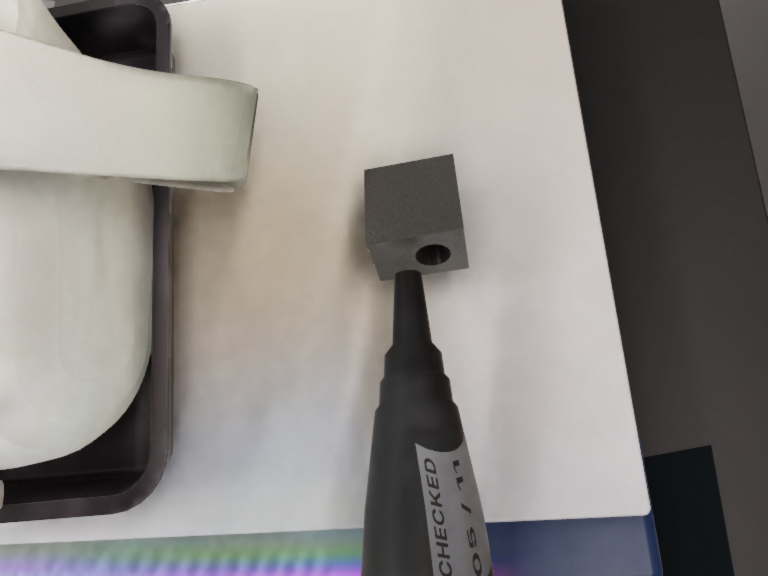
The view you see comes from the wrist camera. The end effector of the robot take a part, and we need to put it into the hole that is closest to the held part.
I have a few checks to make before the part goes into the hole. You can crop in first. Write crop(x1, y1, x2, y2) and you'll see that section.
crop(310, 180, 500, 370)
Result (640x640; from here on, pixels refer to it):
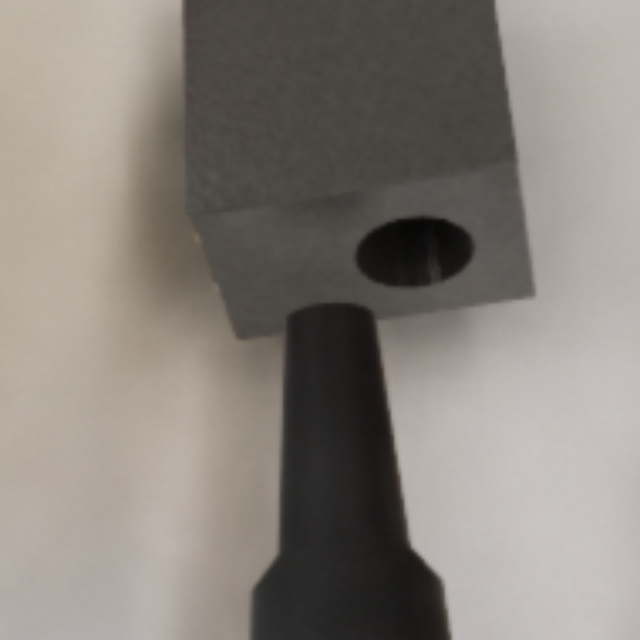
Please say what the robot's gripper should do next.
Swing the part's tail end 14° nearer to the camera, pivoting on its leading end. Shift the part 0.0100 m to the right and 0.0034 m further from the camera. Then guide it straight in.
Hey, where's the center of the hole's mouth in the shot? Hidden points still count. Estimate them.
(414, 253)
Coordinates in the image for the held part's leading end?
(329, 319)
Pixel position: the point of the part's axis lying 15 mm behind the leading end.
(338, 450)
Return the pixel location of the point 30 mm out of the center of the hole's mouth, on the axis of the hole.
(437, 484)
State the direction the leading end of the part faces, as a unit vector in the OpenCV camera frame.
[-0.04, -0.94, 0.33]
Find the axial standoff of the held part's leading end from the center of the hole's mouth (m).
0.0104
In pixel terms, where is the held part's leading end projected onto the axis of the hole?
(422, 328)
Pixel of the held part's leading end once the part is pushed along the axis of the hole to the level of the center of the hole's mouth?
(324, 243)
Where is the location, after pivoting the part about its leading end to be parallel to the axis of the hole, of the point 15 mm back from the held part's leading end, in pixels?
(337, 437)
